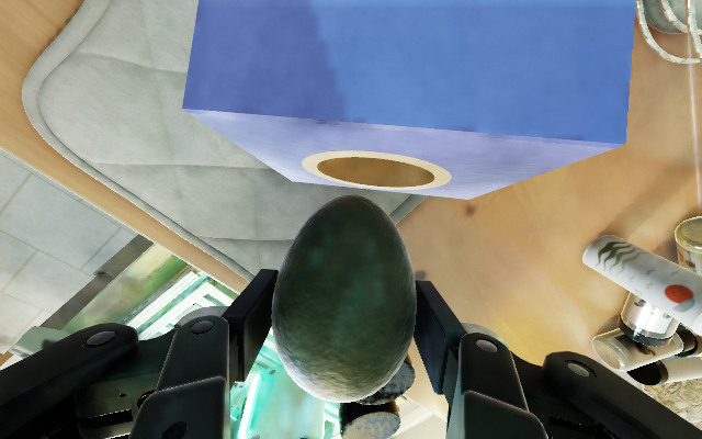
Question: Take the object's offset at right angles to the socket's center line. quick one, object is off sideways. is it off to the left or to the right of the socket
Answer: to the left
